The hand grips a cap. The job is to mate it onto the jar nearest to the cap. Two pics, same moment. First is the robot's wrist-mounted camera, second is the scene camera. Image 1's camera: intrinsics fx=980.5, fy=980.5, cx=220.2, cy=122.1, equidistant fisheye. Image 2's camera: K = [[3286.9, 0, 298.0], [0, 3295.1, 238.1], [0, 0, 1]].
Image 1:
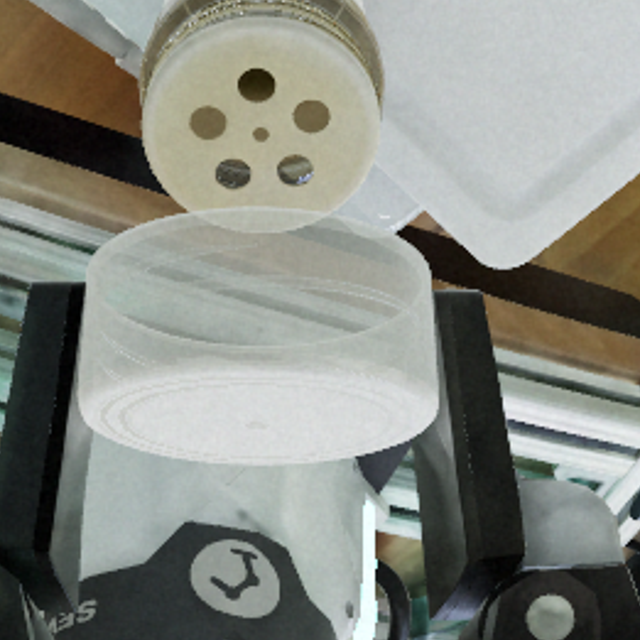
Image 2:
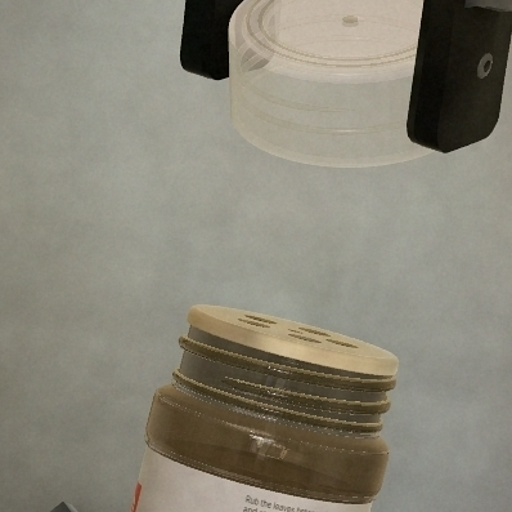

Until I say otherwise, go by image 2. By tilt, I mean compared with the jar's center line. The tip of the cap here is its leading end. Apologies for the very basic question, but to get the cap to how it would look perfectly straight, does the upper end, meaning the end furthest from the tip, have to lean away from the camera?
Yes
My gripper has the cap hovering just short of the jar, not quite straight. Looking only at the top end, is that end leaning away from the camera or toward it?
Toward the camera.
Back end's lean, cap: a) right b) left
b
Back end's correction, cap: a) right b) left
a
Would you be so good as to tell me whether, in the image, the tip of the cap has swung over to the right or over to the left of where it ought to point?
It has swung 13.1° over to the right.
